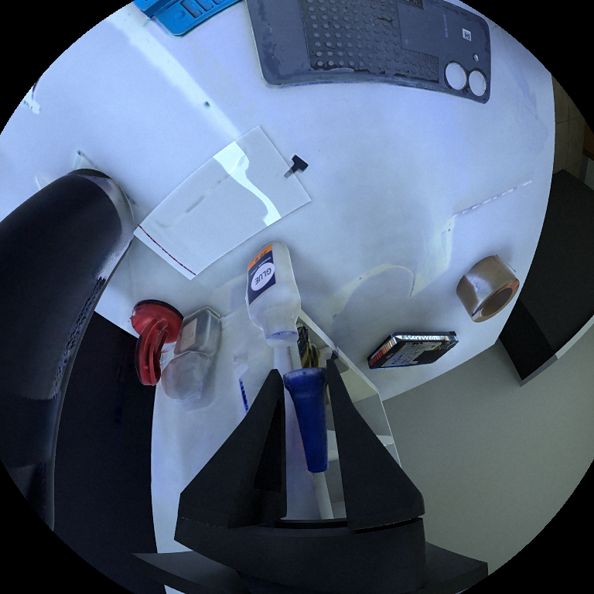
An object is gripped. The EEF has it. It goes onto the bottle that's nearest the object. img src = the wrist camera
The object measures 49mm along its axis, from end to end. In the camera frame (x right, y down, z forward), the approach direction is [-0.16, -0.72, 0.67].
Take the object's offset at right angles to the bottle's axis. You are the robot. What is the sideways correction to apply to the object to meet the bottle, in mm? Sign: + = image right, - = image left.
-8.6 mm
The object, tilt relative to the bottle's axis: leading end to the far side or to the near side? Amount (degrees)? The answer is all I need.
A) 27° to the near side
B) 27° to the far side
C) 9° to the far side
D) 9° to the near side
D
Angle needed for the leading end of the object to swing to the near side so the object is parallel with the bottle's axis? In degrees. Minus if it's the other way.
-9
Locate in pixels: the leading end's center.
[305, 373]
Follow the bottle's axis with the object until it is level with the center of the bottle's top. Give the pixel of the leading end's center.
[298, 340]
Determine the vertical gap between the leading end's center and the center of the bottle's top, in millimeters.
20.2 mm
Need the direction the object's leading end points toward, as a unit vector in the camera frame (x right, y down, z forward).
[-0.13, -0.83, 0.55]
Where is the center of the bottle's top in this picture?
[282, 339]
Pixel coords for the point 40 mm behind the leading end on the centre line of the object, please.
[317, 452]
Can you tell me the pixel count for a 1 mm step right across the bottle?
1.9
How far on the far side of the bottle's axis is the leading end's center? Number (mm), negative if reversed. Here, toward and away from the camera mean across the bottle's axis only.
3.2
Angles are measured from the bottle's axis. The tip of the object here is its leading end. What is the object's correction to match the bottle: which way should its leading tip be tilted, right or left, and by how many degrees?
Left, 2 degrees
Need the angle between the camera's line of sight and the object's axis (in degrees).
76°
